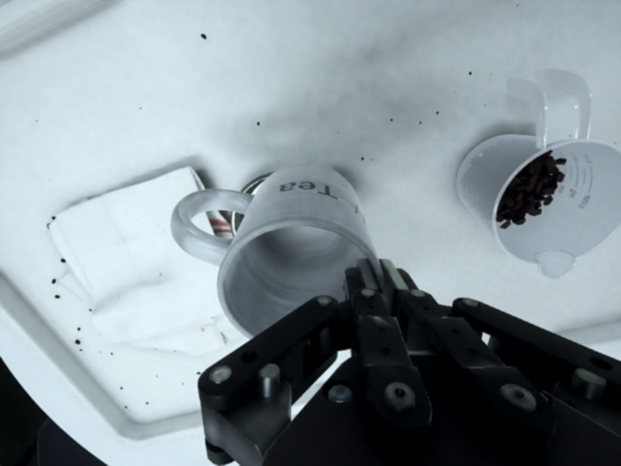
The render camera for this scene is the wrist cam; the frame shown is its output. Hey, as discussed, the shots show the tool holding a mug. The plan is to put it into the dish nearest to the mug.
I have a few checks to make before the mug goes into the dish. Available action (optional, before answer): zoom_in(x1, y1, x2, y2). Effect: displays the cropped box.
zoom_in(130, 20, 440, 330)
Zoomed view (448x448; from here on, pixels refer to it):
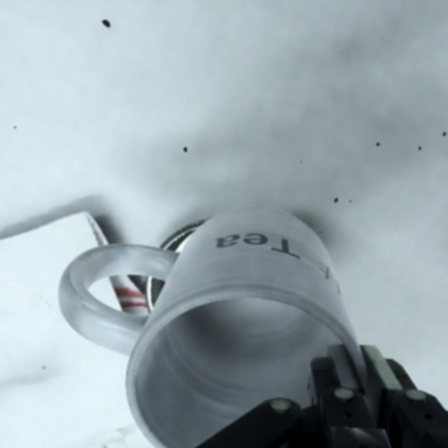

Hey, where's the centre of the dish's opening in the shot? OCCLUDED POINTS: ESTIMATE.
(226, 299)

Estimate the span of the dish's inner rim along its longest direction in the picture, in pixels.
152 px

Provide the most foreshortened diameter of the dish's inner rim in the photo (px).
138 px

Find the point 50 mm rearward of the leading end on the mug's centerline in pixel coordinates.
(251, 331)

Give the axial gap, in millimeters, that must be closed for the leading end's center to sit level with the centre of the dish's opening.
26 mm

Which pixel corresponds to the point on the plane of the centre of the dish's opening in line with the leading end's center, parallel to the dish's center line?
(256, 266)

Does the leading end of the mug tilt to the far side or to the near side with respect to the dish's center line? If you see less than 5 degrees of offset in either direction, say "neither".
neither

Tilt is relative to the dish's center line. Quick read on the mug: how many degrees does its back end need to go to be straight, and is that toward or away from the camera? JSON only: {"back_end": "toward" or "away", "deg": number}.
{"back_end": "toward", "deg": 3}

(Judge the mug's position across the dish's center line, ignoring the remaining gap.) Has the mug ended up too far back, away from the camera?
No

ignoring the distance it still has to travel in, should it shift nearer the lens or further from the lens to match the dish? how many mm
further from the lens, 24 mm

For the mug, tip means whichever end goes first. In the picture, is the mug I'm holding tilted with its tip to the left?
Yes

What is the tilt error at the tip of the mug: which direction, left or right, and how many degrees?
Left, 2°
